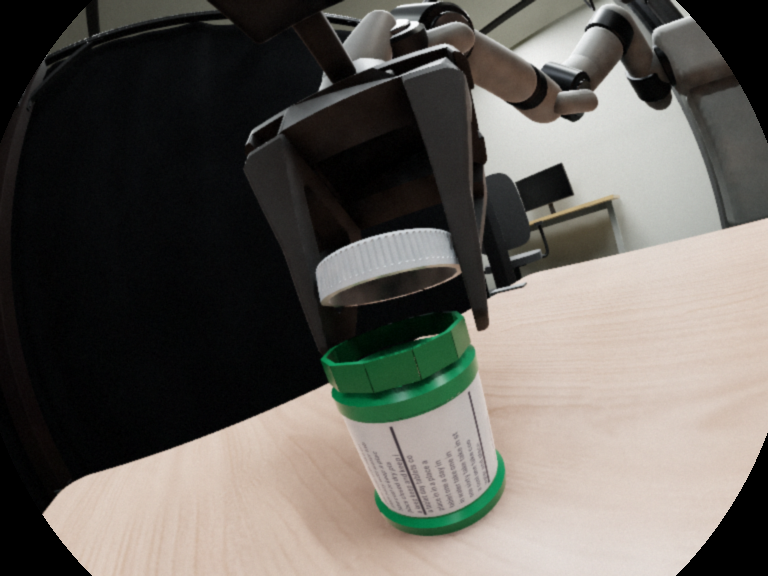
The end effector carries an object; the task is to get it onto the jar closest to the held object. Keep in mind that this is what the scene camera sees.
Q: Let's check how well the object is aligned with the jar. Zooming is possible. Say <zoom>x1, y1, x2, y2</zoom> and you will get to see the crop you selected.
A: <zoom>280, 170, 530, 420</zoom>
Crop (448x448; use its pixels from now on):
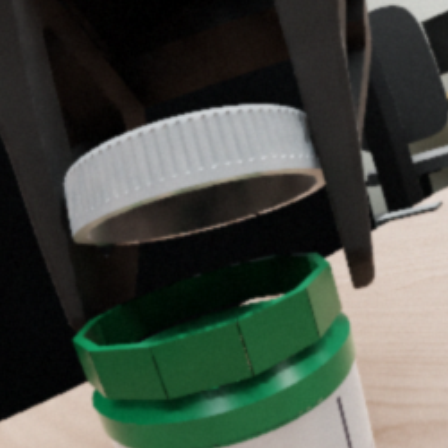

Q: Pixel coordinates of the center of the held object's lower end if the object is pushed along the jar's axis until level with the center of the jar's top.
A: (222, 271)

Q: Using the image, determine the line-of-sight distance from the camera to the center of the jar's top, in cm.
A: 6.8 cm

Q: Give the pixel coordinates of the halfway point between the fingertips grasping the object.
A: (224, 313)

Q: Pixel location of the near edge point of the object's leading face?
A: (201, 183)

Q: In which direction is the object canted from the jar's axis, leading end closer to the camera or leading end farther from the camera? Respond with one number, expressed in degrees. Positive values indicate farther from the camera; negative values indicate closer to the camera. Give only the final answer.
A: -12

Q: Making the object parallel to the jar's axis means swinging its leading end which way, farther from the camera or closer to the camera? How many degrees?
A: farther, 12°

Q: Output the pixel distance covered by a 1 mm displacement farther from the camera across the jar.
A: 1.5

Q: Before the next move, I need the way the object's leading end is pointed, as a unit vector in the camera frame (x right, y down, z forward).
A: [0.23, 0.96, -0.18]

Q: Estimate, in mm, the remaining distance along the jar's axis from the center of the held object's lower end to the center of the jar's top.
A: 10 mm

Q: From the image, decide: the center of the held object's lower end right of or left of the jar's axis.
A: right

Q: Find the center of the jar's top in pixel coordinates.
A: (199, 295)

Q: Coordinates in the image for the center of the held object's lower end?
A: (203, 212)

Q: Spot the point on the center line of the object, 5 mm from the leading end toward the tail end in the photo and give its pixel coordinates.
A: (195, 182)

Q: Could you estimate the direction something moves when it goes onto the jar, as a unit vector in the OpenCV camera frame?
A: [0.31, 0.95, 0.03]

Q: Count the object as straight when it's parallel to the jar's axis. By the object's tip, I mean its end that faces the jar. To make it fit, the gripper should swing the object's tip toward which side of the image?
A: Right

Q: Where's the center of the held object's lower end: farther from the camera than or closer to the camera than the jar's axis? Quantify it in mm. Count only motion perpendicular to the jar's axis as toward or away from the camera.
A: farther, 13 mm

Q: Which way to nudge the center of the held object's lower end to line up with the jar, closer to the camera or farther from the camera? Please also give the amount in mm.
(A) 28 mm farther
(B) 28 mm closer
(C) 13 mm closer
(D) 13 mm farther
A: C
